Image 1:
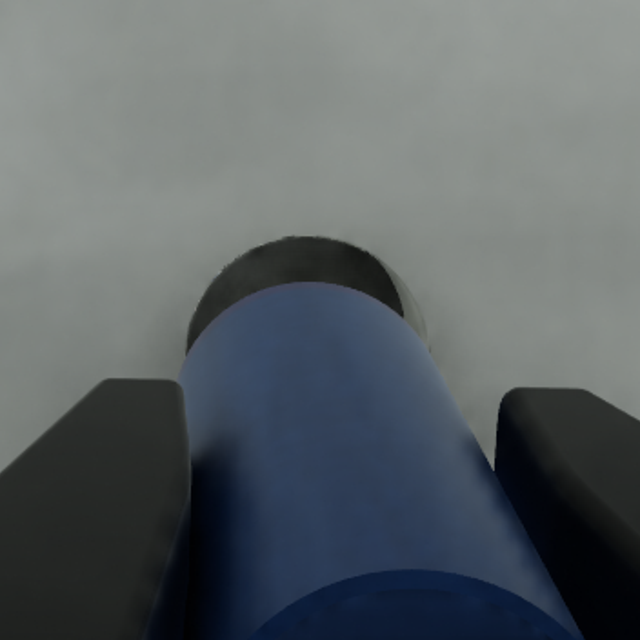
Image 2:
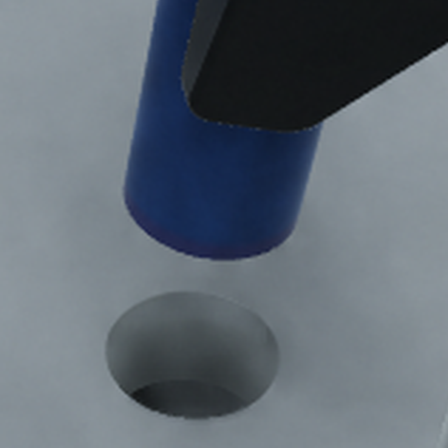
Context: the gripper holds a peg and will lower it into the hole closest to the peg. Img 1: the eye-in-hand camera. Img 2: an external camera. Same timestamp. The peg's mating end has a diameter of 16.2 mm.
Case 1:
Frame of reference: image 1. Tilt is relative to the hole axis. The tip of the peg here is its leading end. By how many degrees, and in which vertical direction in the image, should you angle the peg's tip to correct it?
6° down

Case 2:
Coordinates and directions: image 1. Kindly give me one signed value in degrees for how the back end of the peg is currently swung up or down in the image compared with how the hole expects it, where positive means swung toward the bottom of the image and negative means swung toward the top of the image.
+6°

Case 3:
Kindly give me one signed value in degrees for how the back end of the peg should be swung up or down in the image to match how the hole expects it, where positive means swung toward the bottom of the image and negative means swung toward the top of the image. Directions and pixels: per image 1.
-6°

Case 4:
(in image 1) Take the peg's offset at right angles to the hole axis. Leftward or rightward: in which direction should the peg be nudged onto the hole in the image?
Rightward
